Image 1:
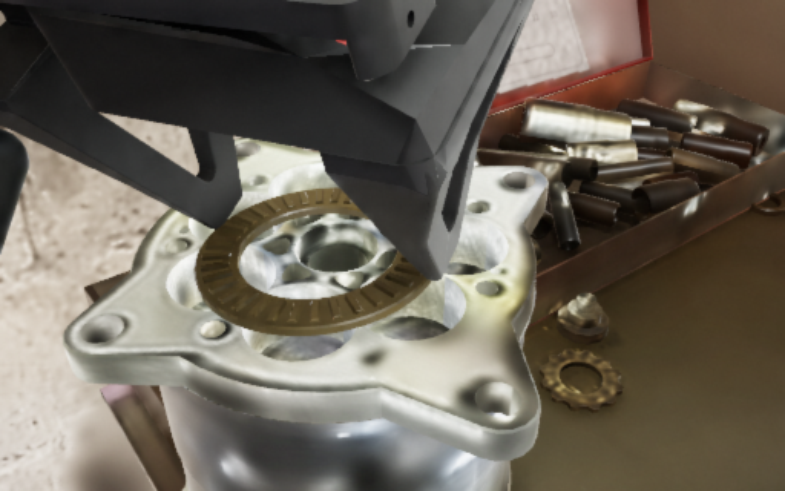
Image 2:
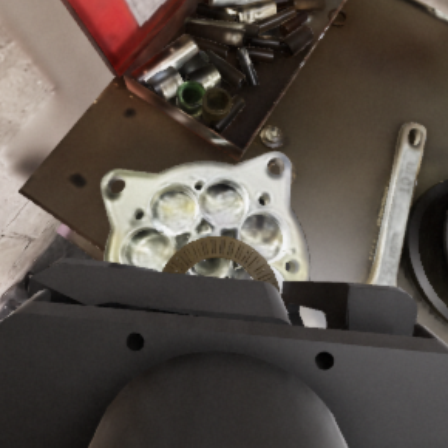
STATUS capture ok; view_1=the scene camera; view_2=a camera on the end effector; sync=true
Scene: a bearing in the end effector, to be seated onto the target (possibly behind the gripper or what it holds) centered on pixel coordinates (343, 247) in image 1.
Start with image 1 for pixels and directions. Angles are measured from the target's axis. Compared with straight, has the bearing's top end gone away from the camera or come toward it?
Away

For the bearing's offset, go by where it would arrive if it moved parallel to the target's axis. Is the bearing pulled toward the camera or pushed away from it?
pulled

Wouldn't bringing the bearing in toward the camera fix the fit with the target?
No

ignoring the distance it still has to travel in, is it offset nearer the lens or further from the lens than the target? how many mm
nearer the lens, 19.5 mm

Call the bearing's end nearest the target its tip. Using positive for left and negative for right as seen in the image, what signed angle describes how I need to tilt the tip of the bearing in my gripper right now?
3°

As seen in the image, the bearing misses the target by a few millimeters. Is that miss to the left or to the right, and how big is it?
To the left, 7.1 mm
